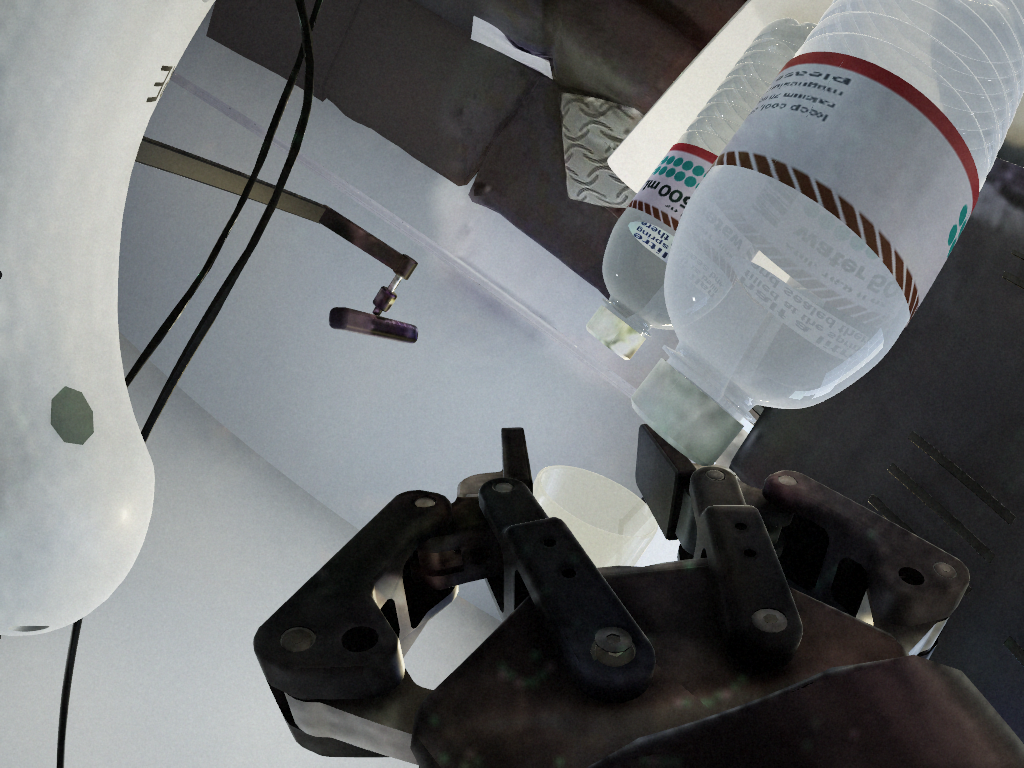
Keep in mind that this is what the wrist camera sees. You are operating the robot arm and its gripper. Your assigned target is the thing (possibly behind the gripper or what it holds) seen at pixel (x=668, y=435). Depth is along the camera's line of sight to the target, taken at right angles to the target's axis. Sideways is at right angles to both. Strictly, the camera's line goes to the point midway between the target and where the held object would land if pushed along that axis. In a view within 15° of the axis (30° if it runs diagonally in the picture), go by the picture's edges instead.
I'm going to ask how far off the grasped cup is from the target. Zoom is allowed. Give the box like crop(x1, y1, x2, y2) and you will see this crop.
crop(460, 320, 740, 600)
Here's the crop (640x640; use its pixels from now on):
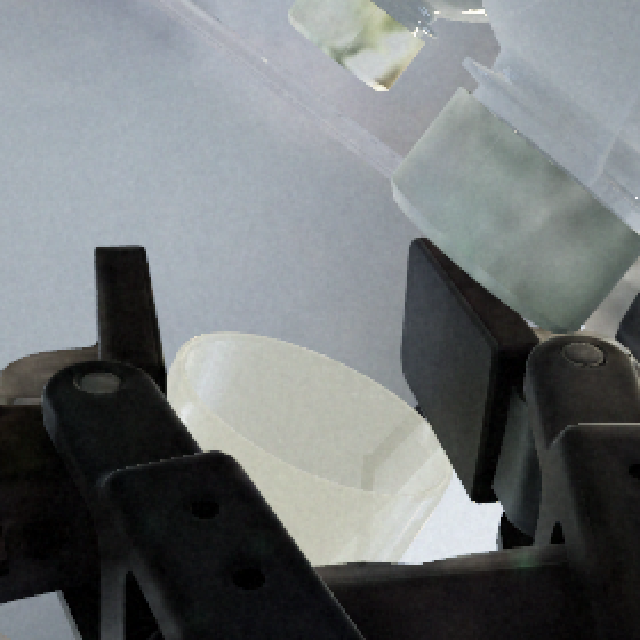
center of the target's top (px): (477, 263)
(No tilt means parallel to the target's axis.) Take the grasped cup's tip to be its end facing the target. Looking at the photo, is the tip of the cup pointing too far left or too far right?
It's pointing too far left.
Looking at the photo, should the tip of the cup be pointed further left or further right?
It should be pointed further right.
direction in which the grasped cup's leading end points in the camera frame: [0.35, -0.90, -0.26]
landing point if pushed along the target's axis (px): (465, 233)
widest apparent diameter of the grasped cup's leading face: 301 px
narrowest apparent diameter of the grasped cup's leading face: 118 px
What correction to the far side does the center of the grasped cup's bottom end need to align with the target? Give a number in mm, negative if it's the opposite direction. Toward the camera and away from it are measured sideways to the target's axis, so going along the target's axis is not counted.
-15.5
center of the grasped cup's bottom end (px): (318, 408)
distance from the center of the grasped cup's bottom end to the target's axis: 15.8 mm
